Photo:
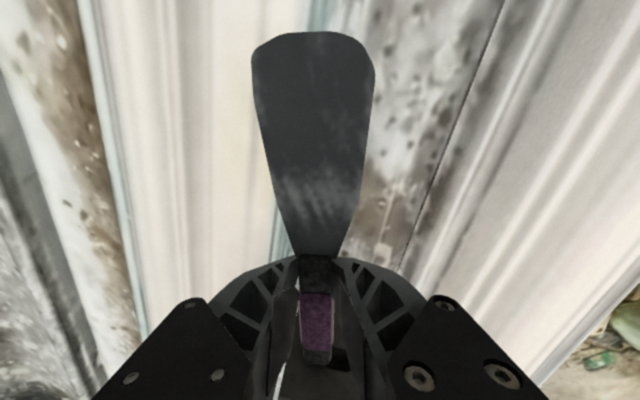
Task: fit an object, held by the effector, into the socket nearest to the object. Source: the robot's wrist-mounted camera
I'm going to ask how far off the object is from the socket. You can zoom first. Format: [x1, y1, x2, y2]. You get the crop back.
[270, 280, 390, 400]
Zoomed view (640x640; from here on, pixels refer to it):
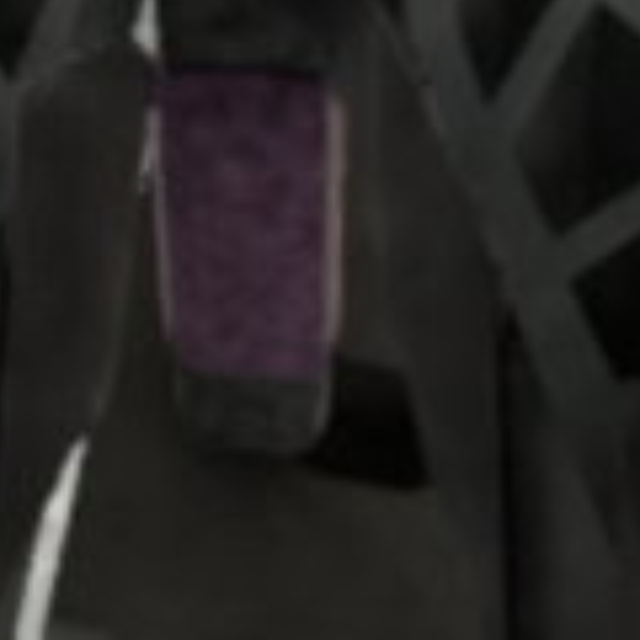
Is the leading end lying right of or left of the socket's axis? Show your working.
Leading end at (254, 412), socket at (362, 419)
Gap along the axis ≈ 3.3 mm
Pushed straight in, it lands at (250, 429)
Its miss has a component of 107.5 px left
Scale that way ≈ 8.28 px/mm
Offset = 107.5 / 8.28 = 13.0 mm
Final answer: Left
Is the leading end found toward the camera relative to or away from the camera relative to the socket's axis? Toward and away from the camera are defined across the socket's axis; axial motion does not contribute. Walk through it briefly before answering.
Leading end at (254, 412), socket at (362, 419)
Gap along the axis ≈ 3.3 mm
Pushed straight in, it lands at (250, 429)
Its miss has a component of 53.2 px toward the camera
Scale that way ≈ 8.11 px/mm
Offset = 53.2 / 8.11 = 6.6 mm
Final answer: Toward
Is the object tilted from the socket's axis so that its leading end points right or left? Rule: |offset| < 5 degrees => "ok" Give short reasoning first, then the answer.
Leading end at (254, 412)
50 mm back along its center line: (249, 109)
If it were straight, that would be at (324, 109)
The difference has a component of 71.0 px left
At about 9.53 px/mm, that's 71.0 / 9.53 = 7.5 mm
Its back end leans asin(7.5 / 50) = 9° that way, so its leading end points right
Final answer: Right
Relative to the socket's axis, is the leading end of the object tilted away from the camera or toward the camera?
Away
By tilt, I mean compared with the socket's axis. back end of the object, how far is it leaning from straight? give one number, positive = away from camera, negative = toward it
-3°
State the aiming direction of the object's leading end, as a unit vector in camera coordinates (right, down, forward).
[0.01, 0.92, 0.39]
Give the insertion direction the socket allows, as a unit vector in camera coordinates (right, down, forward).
[-0.15, 0.91, 0.38]
